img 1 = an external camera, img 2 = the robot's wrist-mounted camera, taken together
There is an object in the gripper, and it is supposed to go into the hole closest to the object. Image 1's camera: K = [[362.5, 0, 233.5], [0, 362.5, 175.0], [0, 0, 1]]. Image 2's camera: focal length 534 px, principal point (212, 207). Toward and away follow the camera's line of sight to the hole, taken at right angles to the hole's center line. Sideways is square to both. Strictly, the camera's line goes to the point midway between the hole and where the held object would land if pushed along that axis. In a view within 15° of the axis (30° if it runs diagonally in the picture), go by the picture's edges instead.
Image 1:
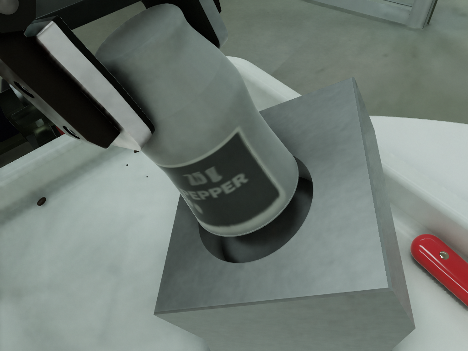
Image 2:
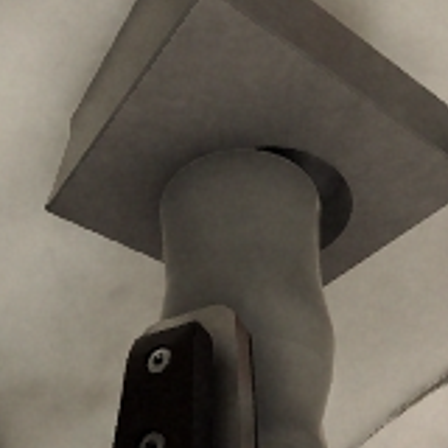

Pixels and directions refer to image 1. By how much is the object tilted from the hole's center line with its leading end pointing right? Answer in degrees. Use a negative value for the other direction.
-4
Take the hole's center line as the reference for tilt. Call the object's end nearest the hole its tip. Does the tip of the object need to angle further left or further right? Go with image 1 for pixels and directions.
Further right
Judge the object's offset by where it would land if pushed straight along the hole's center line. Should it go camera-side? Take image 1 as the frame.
Yes.
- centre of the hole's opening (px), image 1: (251, 202)
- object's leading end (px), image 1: (243, 186)
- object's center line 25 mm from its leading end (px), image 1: (213, 144)
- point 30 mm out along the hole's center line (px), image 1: (208, 155)
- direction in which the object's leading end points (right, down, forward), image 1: [0.44, 0.60, 0.67]
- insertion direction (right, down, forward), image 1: [0.50, 0.56, 0.66]
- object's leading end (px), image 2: (239, 214)
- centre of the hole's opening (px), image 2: (265, 212)
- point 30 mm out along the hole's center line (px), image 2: (270, 300)
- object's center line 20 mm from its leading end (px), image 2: (241, 267)
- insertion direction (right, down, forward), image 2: [0.03, -0.72, 0.70]
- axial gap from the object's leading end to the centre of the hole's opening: 0.0023 m
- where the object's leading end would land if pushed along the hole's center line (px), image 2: (239, 208)
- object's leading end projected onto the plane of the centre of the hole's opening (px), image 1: (246, 189)
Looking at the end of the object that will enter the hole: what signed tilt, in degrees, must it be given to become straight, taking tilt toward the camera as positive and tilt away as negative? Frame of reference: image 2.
4°
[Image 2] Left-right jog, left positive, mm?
-7.3 mm
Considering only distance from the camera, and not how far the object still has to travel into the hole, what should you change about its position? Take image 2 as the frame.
Move it farther from the camera
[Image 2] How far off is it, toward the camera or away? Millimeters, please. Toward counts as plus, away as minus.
+2.3 mm
